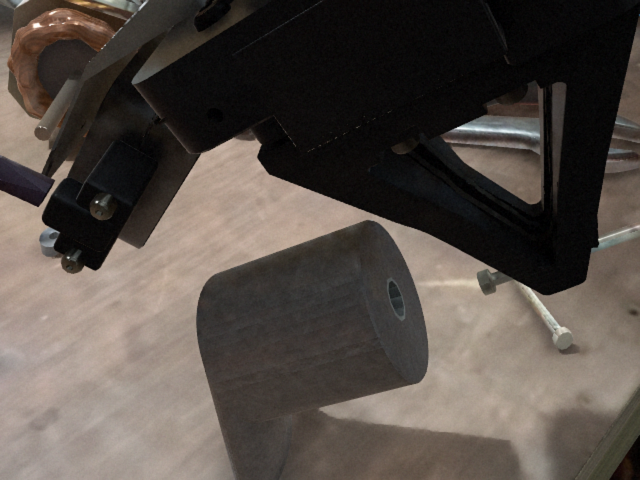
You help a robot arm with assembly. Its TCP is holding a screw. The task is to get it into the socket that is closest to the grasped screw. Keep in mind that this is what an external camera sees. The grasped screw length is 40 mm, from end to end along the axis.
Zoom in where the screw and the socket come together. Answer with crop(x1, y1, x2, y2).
crop(320, 180, 520, 380)
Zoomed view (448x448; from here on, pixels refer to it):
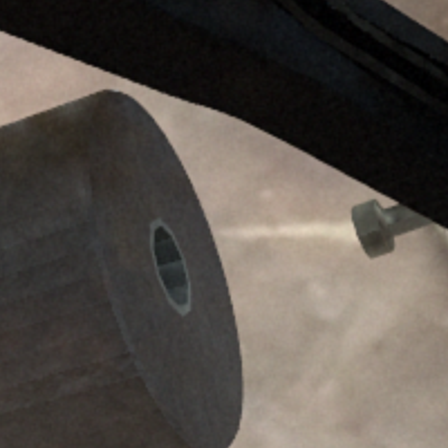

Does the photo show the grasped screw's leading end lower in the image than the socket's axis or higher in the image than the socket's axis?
lower

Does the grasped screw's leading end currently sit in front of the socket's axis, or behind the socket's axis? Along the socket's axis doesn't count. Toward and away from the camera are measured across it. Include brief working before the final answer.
Leading end at (360, 232), socket at (171, 266)
Gap along the axis ≈ 21.0 mm
Pushed straight in, it lands at (191, 283)
Its miss has a component of 14.8 px away from the viewer
Scale that way ≈ 2.47 px/mm
Offset = 14.8 / 2.47 = 6.0 mm
Answer: behind
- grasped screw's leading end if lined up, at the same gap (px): (344, 214)
